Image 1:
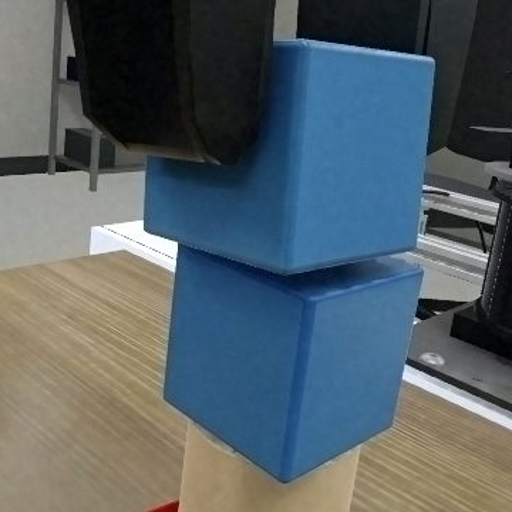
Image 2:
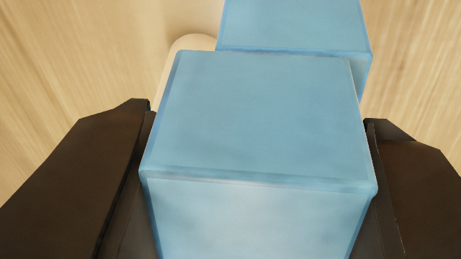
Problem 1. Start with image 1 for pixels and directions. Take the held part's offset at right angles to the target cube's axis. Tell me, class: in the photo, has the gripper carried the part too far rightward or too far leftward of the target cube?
It has carried it too far leftward.

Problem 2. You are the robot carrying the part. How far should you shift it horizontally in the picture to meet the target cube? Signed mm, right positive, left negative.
+3.6 mm

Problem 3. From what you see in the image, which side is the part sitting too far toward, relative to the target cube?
The left

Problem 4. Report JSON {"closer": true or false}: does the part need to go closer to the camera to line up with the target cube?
{"closer": false}

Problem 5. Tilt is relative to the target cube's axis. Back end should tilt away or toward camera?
toward

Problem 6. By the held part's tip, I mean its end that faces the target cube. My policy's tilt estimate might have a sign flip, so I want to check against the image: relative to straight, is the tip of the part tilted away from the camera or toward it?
The tip is tilted toward the camera.

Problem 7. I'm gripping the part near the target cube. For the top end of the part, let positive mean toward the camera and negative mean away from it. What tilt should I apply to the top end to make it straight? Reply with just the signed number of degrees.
4

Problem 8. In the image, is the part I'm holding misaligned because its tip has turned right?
Yes

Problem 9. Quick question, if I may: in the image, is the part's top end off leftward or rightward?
It is off 3° leftward.
